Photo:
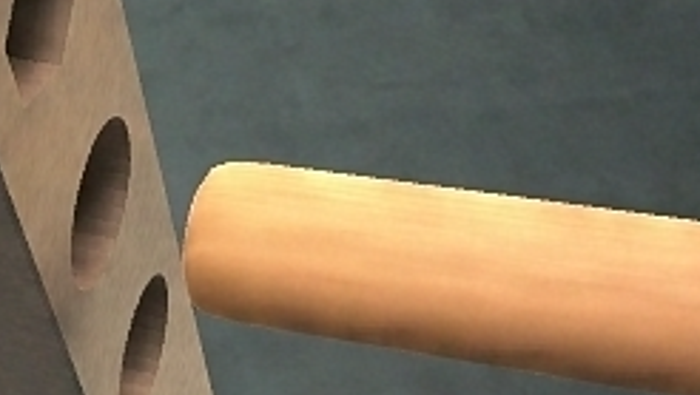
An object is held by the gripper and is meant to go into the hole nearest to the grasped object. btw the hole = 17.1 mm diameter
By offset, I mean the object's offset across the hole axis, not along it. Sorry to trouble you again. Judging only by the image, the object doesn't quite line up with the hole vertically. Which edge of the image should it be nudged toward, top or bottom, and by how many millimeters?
Top, 1.2 mm
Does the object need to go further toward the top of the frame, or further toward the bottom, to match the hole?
Further toward the top
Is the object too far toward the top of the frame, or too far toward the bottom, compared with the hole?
Too far toward the bottom
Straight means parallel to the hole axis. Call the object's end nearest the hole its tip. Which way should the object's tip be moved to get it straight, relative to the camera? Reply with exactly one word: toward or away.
toward
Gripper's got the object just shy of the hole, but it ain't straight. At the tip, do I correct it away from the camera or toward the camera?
Toward
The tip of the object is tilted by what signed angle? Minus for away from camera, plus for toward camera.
-3°
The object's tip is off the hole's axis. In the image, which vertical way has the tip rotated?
Down
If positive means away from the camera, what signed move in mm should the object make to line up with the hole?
+3.4 mm
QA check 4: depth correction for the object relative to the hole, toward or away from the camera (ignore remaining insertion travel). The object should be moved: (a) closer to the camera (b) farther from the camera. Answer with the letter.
b
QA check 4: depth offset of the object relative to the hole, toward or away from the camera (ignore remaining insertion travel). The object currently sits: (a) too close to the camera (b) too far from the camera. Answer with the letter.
a
